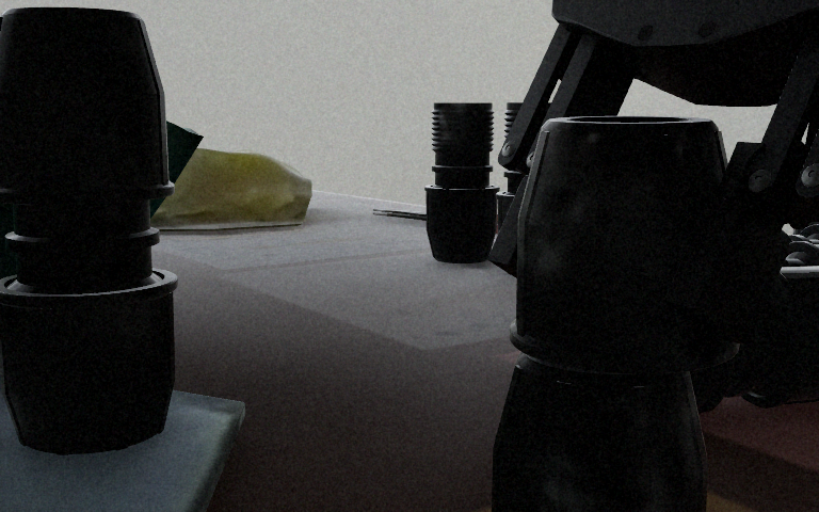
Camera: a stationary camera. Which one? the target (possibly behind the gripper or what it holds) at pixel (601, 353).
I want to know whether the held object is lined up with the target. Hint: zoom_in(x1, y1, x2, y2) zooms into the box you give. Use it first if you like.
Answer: zoom_in(350, 72, 790, 512)
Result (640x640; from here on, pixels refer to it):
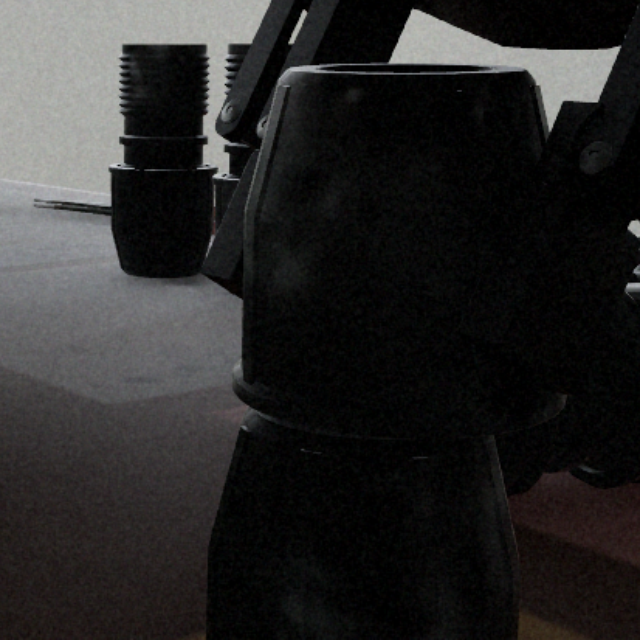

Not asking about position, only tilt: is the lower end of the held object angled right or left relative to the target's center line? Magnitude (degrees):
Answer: right, 0.3°

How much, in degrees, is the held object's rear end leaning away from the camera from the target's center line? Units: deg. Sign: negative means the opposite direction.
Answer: -1.9

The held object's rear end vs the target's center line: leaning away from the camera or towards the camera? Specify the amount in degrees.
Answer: towards, 1.9°

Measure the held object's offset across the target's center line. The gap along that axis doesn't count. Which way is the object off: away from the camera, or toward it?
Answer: away
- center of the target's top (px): (365, 409)
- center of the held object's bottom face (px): (394, 391)
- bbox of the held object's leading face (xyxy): [232, 351, 564, 440]
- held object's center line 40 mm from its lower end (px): (403, 111)
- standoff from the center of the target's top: 1.9 mm
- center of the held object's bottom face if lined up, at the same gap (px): (366, 396)
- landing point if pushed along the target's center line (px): (394, 403)
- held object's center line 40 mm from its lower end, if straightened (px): (404, 111)
